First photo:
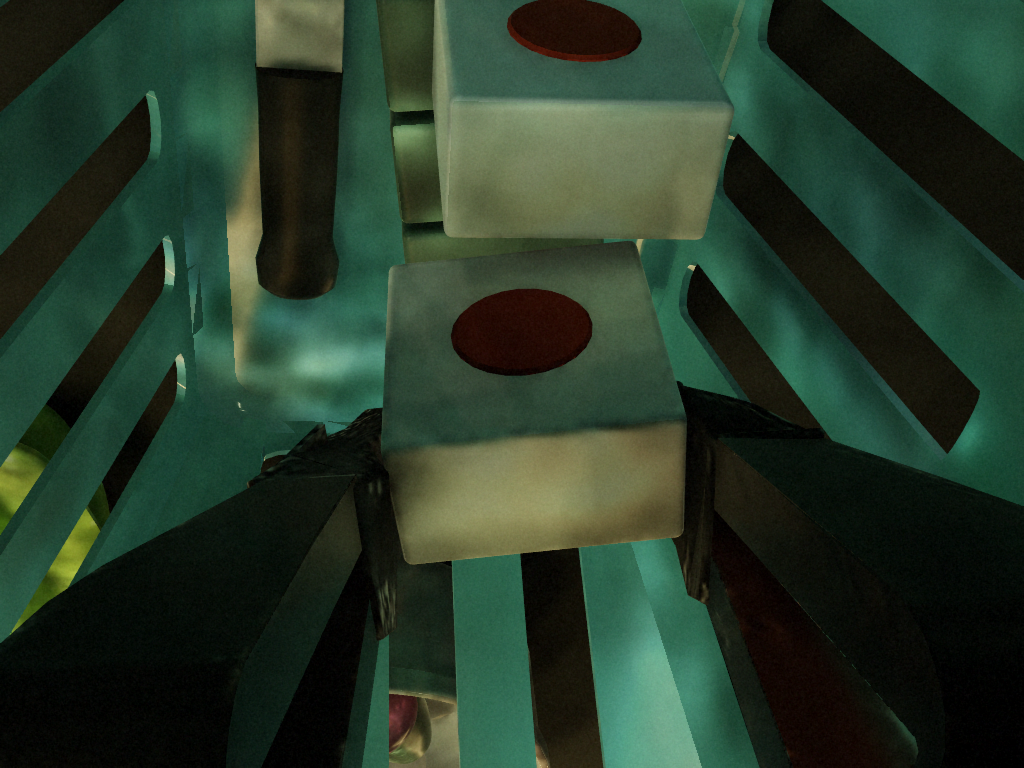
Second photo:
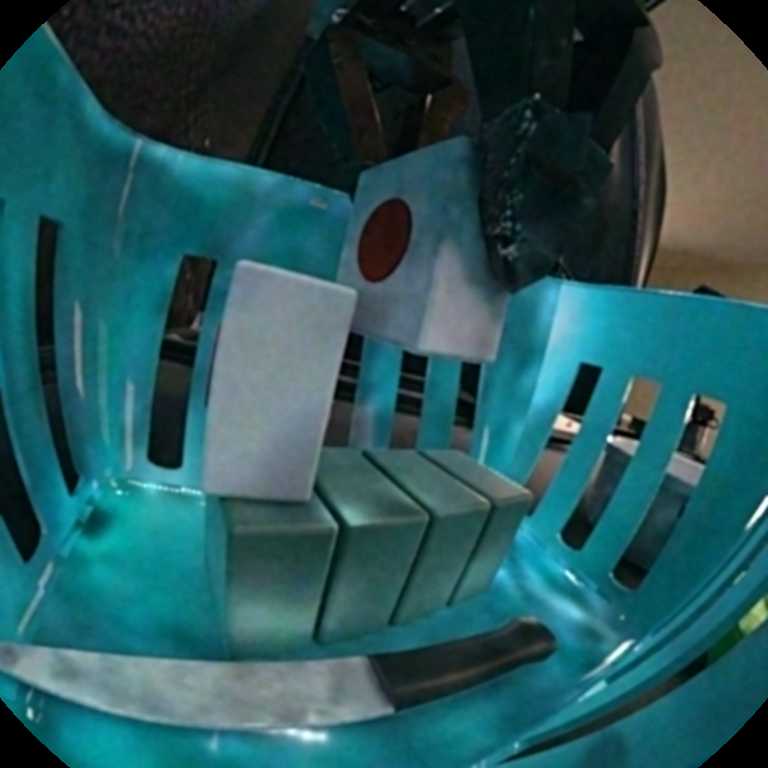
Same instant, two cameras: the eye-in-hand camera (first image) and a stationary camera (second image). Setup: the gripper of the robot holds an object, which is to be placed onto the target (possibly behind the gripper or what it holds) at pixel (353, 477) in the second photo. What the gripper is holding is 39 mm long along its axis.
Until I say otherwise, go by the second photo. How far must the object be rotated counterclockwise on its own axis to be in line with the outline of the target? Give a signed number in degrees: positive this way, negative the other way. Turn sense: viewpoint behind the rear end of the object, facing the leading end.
-3.1

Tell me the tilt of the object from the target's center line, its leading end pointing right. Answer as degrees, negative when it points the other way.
2.4

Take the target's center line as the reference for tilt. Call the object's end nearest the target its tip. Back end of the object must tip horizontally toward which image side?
Right

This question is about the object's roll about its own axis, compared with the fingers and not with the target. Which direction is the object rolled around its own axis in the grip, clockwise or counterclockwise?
Counterclockwise

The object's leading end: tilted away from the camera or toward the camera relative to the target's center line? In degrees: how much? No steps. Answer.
3.7° away

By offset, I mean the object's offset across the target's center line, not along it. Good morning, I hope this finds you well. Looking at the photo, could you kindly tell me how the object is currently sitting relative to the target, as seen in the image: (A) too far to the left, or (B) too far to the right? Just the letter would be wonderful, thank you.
B

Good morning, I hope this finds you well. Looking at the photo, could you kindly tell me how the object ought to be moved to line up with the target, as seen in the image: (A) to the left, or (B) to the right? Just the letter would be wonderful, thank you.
A

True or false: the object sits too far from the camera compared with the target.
True

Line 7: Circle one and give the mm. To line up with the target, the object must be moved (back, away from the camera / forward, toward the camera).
Forward, toward the camera, 1 mm
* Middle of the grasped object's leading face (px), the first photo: [517, 308]
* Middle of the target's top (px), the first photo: [502, 170]
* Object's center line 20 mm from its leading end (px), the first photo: [527, 394]
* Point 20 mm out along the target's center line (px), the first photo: [514, 240]
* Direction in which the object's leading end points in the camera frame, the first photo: [-0.06, -0.63, 0.78]
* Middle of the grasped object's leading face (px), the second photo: [402, 341]
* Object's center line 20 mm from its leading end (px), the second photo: [421, 251]
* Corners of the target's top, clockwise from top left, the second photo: [289, 443], [355, 446], [433, 514], [349, 525]
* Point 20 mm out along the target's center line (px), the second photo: [374, 394]
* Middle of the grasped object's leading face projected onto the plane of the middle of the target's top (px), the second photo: [366, 478]
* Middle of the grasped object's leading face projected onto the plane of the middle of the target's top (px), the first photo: [498, 187]

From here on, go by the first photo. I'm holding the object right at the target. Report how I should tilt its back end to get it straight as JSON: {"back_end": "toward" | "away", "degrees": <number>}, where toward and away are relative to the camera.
{"back_end": "away", "degrees": 4.3}
